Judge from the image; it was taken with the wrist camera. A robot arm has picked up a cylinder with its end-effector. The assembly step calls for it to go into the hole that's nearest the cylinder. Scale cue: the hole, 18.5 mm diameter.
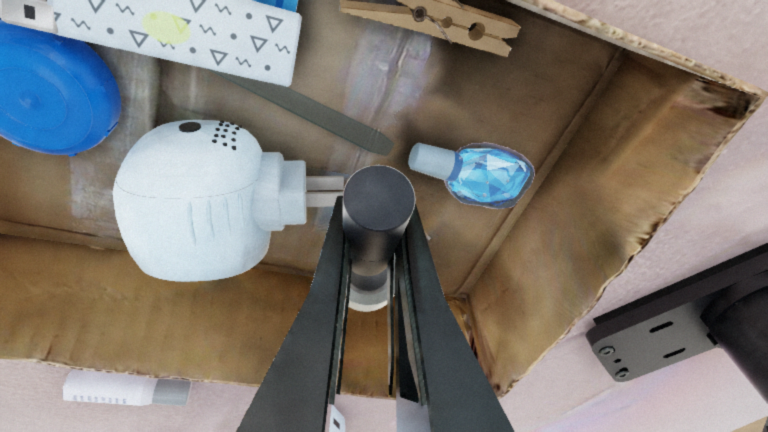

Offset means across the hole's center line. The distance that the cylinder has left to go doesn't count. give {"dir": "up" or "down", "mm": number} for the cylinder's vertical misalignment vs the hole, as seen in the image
{"dir": "down", "mm": 1.1}

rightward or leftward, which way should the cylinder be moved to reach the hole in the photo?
rightward
